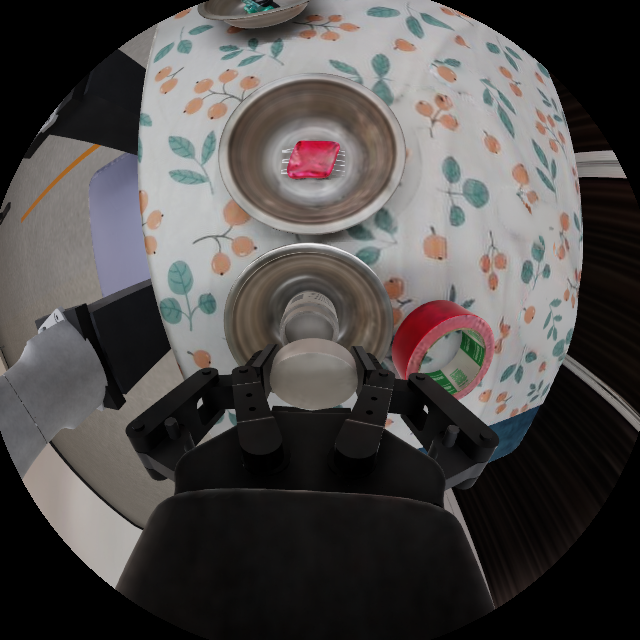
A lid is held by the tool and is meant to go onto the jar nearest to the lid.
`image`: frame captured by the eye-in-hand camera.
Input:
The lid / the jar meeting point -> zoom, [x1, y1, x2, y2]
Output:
[230, 260, 410, 440]
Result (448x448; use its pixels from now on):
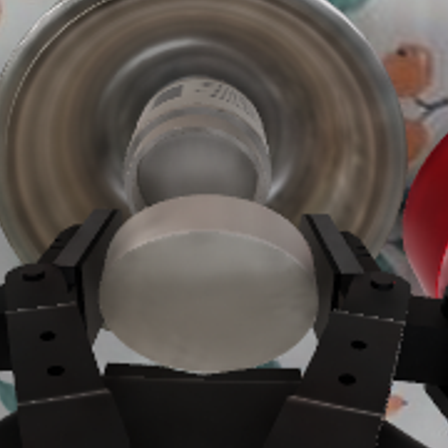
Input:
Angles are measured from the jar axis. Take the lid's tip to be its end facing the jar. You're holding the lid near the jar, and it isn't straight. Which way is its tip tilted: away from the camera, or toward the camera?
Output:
toward
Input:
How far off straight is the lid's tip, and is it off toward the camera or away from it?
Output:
13°, toward the camera
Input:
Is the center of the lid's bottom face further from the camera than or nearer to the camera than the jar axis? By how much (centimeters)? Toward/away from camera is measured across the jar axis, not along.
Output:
0.3 cm further
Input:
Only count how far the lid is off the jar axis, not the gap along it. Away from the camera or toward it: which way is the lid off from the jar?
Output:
away
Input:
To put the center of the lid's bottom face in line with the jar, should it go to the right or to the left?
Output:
left
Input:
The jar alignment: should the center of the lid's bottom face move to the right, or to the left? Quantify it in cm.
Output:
0.5 cm left
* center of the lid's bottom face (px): [209, 274]
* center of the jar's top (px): [196, 193]
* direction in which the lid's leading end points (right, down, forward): [0.01, -0.56, 0.83]
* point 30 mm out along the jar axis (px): [192, 243]
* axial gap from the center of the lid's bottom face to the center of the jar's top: 3.9 cm
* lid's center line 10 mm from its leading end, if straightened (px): [209, 298]
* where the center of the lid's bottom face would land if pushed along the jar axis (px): [210, 203]
